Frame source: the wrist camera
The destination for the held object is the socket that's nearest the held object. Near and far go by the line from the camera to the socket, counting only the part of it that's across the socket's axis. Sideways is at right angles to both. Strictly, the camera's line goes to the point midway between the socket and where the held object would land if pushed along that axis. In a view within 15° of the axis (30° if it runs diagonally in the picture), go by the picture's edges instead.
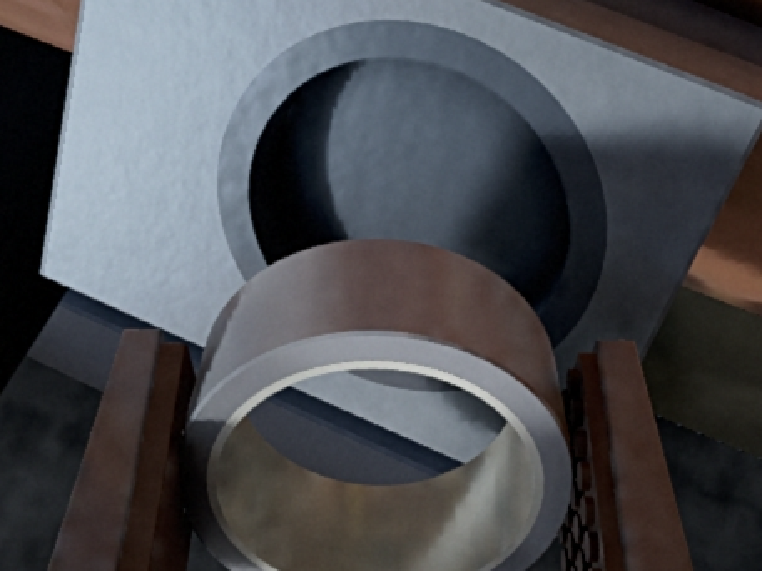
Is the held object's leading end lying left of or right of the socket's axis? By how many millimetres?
9.0 mm right
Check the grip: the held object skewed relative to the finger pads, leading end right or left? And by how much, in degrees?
0°
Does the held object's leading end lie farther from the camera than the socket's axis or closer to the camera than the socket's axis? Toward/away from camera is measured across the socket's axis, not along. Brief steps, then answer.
Leading end at (378,385), socket at (402,219)
Gap along the axis ≈ 19.0 mm
Pushed straight in, it lands at (417,314)
Its miss has a component of 72.7 px farther from the camera
Scale that way ≈ 5.97 px/mm
Offset = 72.7 / 5.97 = 12.2 mm
Final answer: farther
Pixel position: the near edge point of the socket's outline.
(482,83)
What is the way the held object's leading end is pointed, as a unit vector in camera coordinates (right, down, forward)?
[0.01, -0.53, 0.85]
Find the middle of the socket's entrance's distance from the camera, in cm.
14.6 cm
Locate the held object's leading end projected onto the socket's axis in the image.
(359,281)
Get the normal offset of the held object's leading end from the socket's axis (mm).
15.1
